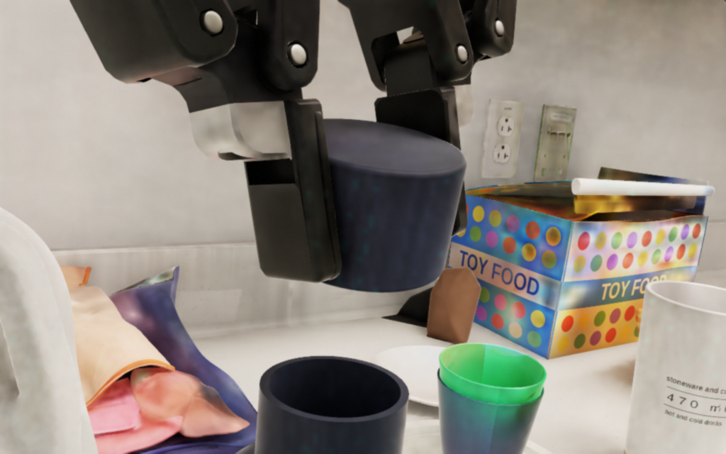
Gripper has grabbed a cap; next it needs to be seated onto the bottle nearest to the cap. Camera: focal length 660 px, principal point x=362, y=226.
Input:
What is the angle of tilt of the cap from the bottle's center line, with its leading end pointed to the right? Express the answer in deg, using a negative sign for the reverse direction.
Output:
-3

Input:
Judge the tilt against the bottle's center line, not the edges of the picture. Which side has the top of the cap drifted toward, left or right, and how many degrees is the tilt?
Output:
Right, 3°

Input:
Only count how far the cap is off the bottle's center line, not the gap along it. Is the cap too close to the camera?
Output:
No.

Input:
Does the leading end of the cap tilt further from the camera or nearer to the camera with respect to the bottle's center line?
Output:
further

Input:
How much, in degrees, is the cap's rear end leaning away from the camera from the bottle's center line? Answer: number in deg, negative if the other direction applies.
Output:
-11

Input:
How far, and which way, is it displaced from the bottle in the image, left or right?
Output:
2.9 mm right

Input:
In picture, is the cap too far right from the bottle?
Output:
Yes
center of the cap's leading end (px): x=359, y=252
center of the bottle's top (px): x=334, y=385
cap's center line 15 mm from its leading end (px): x=368, y=195
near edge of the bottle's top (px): x=330, y=421
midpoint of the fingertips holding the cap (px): x=372, y=260
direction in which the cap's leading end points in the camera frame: [-0.15, 0.91, 0.38]
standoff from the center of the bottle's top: 31.9 mm
